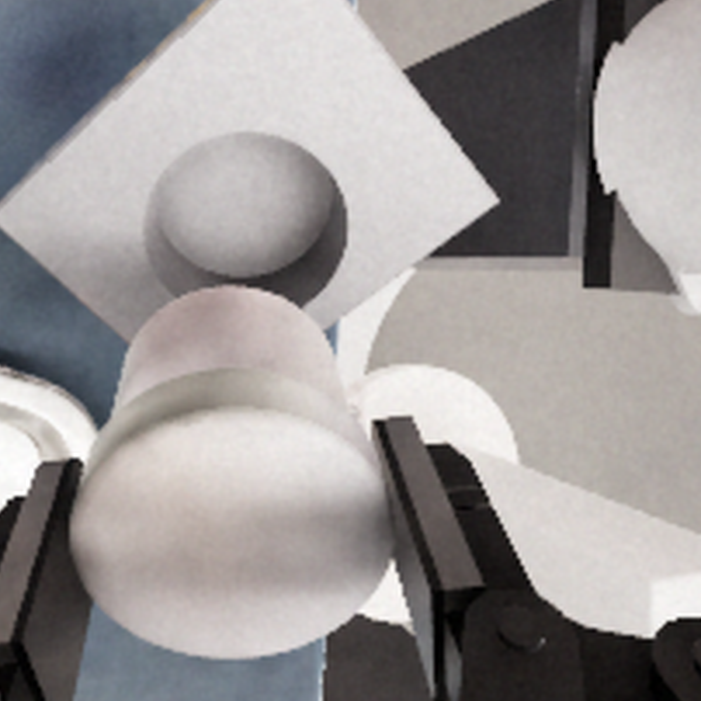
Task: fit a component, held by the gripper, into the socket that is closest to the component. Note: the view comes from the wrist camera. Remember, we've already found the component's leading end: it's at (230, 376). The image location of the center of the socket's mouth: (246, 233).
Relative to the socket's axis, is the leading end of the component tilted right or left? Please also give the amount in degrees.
0°
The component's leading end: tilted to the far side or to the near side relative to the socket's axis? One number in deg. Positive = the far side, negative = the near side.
0
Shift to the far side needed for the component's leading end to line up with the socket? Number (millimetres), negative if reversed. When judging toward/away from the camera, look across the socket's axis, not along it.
-20.9
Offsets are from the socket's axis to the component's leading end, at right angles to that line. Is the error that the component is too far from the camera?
Yes
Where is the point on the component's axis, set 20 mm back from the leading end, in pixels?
(231, 433)
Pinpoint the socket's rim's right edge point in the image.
(348, 229)
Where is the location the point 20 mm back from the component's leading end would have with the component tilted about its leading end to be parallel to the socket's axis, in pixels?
(230, 433)
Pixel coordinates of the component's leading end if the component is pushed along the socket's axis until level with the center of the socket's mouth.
(229, 306)
